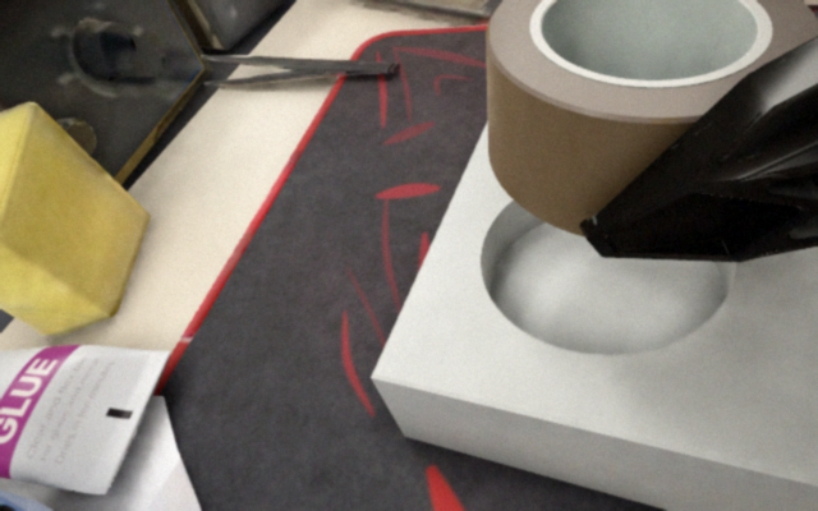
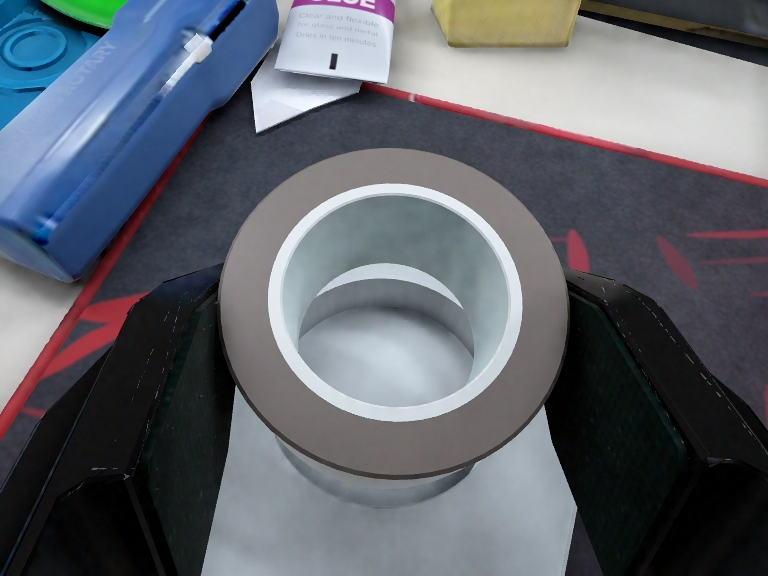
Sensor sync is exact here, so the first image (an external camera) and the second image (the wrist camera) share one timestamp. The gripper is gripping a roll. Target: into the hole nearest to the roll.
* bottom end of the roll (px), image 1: (621, 147)
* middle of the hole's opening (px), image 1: (600, 250)
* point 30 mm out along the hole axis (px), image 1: (598, 146)
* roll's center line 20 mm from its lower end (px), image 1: (640, 49)
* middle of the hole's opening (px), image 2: (384, 381)
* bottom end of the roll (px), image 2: (386, 343)
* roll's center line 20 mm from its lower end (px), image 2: (394, 304)
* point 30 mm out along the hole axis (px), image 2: (393, 323)
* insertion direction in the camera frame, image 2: [-0.05, 0.49, 0.87]
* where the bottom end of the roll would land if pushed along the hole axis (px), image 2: (379, 397)
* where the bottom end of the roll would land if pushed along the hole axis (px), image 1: (619, 251)
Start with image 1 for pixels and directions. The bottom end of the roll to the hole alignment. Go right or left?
left
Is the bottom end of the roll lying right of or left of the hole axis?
right
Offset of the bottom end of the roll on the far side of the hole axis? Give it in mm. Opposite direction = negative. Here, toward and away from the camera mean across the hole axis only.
-0.5
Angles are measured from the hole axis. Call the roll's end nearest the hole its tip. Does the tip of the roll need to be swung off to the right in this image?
Yes.
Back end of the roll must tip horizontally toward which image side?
Left
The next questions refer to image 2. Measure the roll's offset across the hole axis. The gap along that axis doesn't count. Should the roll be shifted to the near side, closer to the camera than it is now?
No
